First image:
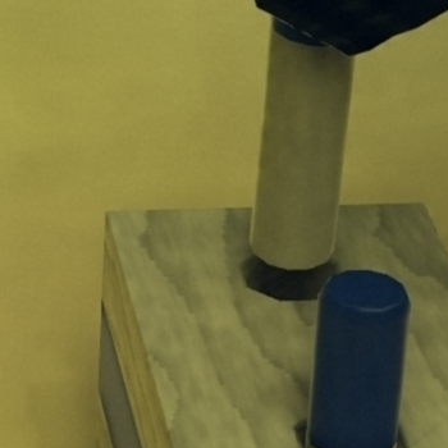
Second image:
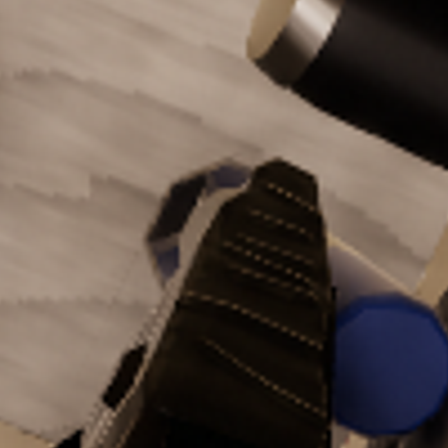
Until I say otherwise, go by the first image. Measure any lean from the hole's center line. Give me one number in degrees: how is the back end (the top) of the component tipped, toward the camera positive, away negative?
+3°
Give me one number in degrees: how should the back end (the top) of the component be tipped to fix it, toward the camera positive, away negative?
-3°
